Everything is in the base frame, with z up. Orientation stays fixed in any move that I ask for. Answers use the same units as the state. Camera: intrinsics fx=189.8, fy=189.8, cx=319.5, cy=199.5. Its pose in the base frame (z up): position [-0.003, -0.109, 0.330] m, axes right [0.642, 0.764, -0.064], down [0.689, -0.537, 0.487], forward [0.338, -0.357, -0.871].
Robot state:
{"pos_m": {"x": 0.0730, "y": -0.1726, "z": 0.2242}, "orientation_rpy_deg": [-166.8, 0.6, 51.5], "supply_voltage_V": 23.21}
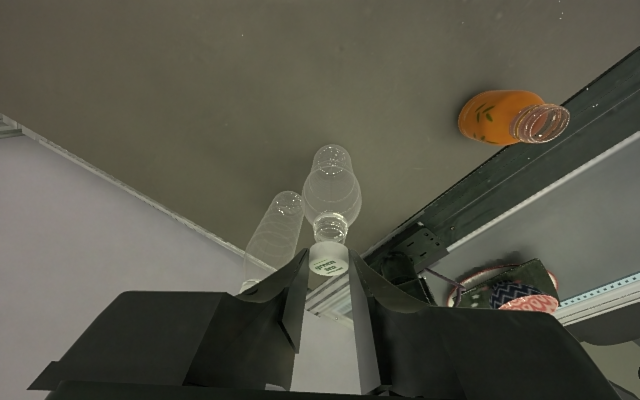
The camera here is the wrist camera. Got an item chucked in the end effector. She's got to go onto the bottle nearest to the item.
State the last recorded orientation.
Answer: [-166.8, 0.6, 51.5]
